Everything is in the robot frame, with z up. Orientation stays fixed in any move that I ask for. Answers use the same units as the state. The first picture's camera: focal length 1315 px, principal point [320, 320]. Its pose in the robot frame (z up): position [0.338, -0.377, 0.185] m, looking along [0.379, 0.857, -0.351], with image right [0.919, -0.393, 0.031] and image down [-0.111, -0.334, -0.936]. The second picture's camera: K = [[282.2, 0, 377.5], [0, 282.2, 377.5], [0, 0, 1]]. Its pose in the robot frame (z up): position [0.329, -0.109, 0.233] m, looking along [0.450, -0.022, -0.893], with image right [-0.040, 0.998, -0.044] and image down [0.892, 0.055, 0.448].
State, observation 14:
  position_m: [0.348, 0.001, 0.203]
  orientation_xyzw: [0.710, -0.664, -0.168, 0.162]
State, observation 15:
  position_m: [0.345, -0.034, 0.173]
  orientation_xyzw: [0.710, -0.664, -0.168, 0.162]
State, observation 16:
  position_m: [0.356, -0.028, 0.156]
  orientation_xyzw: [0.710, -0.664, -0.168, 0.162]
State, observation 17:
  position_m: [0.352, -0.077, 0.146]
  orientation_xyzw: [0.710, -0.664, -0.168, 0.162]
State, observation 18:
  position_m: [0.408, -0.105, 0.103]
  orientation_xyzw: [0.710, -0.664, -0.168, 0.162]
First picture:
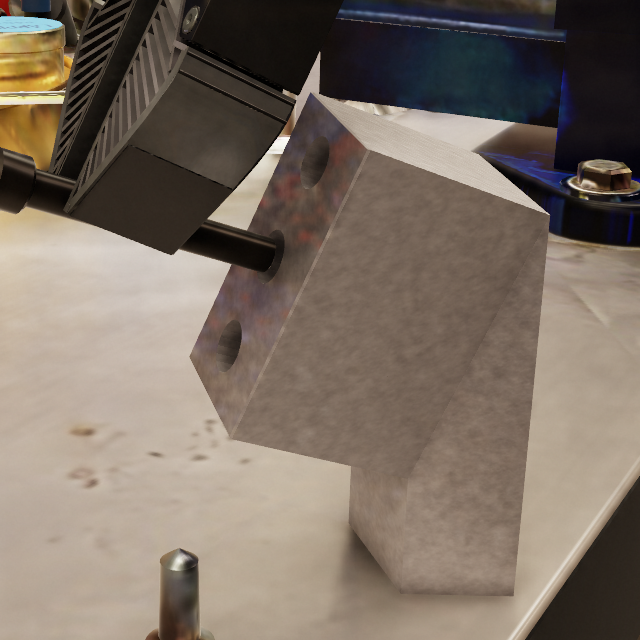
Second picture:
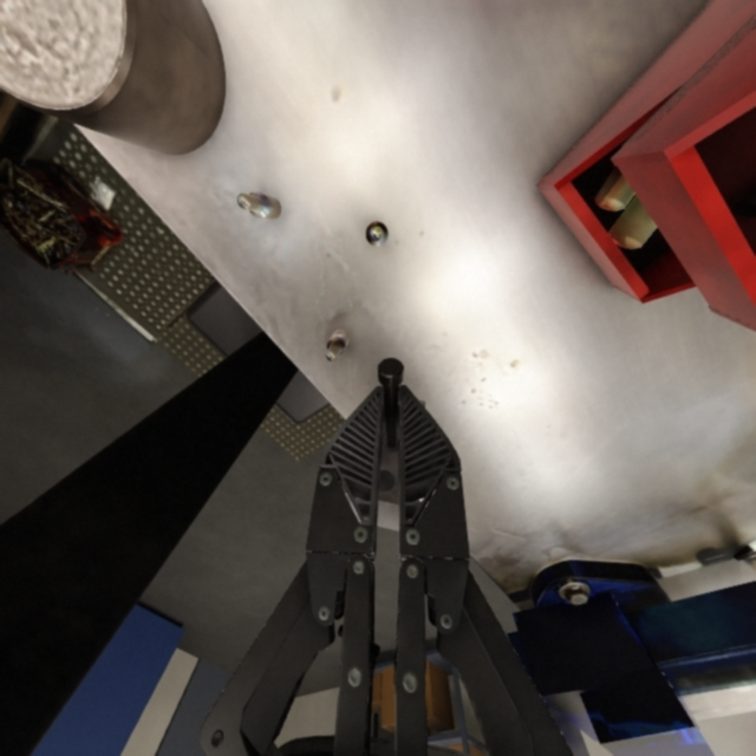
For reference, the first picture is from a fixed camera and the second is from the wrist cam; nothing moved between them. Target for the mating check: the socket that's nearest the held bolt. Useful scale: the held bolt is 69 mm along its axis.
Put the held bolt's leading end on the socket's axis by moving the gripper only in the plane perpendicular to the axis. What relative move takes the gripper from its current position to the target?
[0.000, 0.000, 0.000]

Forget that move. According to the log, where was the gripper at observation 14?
[0.348, 0.001, 0.203]
